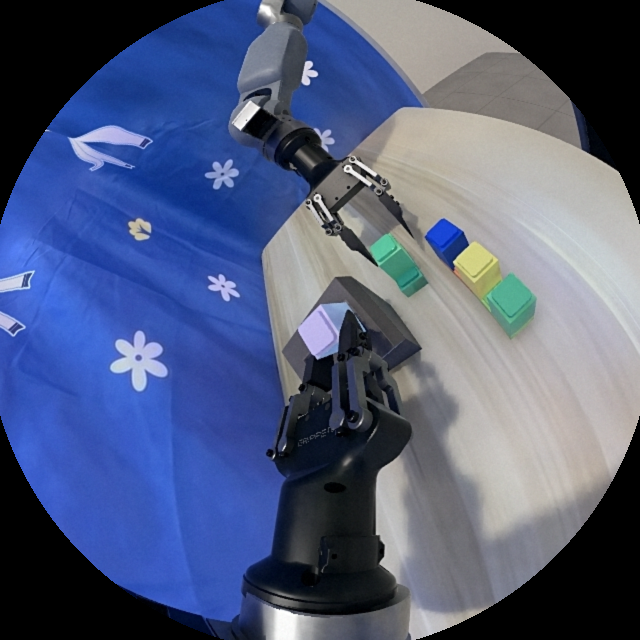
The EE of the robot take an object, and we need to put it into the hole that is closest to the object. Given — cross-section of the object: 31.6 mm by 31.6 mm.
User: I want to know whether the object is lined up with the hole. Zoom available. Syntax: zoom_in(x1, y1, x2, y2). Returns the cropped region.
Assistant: zoom_in(280, 270, 390, 380)
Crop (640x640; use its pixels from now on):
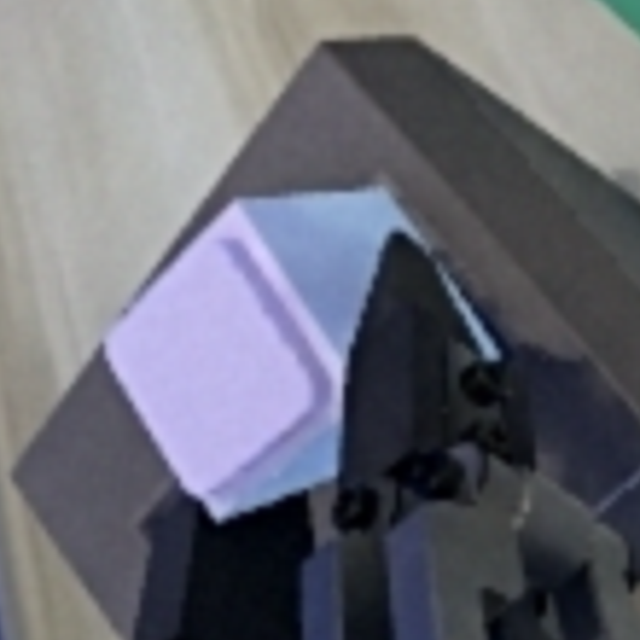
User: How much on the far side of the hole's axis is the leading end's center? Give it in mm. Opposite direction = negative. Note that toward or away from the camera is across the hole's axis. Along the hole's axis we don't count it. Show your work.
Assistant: Leading end at [374, 330], hole at [387, 340]
Gap along the axis ≈ 3.6 mm
Pushed straight in, it lands at [387, 325]
Its miss has a component of 4.4 px nearer to the camera
Scale that way ≈ 5.12 px/mm
Offset = 4.4 / 5.12 = 0.9 mm
=> -0.9
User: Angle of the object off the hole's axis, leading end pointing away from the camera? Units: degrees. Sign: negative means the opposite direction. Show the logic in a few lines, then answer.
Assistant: Leading end at [374, 330]
30 mm back along its center line: [261, 357]
If it were straight, that would be at [253, 372]
The difference has a component of 11.9 px nearer to the camera
At about 5.42 px/mm, that's 11.9 / 5.42 = 2.2 mm
Its tail end leans asin(2.2 / 30) = 4° that way, so its leading end points further from the camera
=> 4
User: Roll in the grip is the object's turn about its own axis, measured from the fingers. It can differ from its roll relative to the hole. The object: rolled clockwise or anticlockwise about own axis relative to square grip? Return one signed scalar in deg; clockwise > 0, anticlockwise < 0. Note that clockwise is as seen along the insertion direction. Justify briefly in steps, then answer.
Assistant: Across its leading end, its midline runs from [320, 249] to [429, 413]
Square in the fingers, that would run from [318, 250] to [431, 412]
So it's rolled about 1° clockwise
=> 1
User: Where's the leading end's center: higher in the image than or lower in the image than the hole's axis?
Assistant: higher
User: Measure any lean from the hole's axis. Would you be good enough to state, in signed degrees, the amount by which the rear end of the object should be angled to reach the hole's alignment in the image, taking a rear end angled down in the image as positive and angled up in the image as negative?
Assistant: +3°
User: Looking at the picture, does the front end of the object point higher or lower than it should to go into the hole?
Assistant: lower
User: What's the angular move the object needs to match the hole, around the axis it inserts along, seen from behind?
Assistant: 5 degrees counterclockwise
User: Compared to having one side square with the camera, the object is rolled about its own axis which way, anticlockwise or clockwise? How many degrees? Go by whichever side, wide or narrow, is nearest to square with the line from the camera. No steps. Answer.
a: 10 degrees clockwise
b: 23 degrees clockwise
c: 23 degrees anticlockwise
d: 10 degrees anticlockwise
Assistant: c
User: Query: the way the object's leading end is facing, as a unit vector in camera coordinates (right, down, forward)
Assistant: [0.61, -0.10, 0.79]
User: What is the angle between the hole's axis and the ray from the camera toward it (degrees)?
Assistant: 36 degrees
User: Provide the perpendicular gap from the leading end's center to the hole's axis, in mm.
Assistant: 2.4 mm
